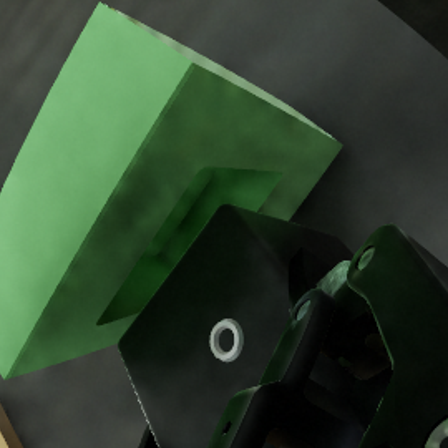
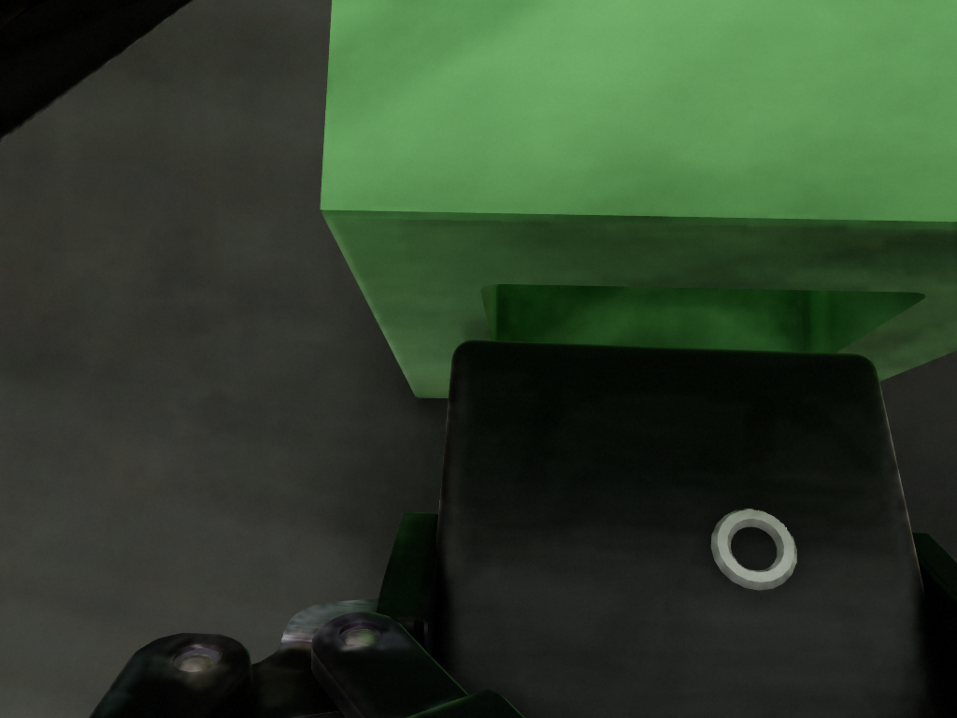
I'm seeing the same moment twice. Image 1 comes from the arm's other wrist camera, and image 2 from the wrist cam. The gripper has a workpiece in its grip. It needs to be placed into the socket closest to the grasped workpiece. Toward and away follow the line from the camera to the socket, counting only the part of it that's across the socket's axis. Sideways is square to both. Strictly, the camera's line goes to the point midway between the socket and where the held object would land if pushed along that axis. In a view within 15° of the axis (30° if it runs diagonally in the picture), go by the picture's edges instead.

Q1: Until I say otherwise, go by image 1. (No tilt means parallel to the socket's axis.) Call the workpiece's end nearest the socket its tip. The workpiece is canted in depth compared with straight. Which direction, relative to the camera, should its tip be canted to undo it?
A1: Toward the camera
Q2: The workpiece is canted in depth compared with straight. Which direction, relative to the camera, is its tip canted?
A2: Away from the camera
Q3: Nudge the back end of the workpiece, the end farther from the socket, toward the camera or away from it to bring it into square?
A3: Away from it
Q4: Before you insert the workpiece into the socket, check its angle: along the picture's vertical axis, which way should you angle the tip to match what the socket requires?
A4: Down
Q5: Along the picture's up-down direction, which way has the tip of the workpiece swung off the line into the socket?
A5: Upward
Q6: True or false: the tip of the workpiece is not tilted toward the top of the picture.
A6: False
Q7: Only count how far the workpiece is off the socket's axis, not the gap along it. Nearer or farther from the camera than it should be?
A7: farther
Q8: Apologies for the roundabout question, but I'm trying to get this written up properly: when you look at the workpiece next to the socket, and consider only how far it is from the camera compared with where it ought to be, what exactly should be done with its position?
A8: Move it closer to the camera
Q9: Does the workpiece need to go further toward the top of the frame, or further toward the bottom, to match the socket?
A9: Further toward the top
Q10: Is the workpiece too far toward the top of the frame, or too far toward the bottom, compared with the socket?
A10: Too far toward the bottom
